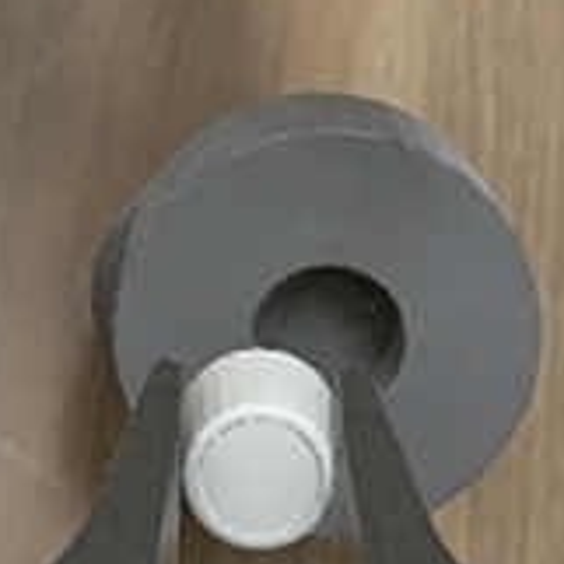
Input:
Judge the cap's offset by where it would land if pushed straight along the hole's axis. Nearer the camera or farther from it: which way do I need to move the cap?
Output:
Farther from it.
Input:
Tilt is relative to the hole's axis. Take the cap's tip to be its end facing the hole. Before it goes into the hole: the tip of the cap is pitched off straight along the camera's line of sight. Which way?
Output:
Away from the lens
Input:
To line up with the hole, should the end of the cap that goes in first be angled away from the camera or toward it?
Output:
toward
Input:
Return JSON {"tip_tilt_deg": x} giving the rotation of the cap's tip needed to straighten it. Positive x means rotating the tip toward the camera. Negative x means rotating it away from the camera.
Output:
{"tip_tilt_deg": 5.0}
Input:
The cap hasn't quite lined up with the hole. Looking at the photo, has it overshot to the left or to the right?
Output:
It has overshot to the left.
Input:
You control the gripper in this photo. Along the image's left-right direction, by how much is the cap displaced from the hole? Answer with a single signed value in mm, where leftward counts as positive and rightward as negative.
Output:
+9.0 mm
